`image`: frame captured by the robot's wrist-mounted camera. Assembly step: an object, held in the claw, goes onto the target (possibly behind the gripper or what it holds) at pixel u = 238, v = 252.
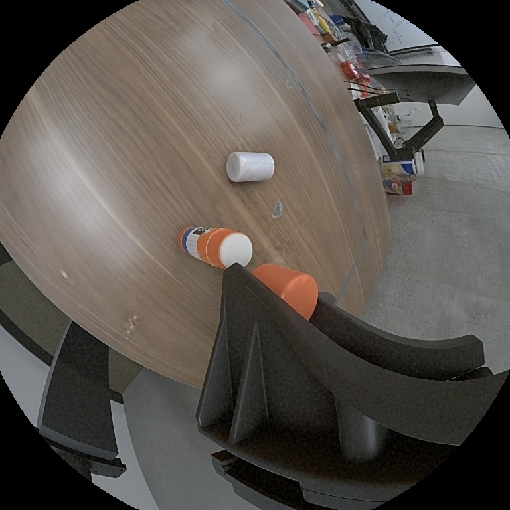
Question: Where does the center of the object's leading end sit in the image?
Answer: (264, 289)
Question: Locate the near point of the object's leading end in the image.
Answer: (244, 283)
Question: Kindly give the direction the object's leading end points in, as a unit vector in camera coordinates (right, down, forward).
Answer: [-0.59, -0.15, 0.79]
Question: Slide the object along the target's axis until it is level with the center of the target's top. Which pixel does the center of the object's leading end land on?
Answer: (237, 277)
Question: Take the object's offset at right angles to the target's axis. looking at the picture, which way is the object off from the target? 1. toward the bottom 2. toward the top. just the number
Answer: 1
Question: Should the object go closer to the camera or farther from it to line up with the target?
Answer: Closer
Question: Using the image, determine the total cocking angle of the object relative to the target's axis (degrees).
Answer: 0
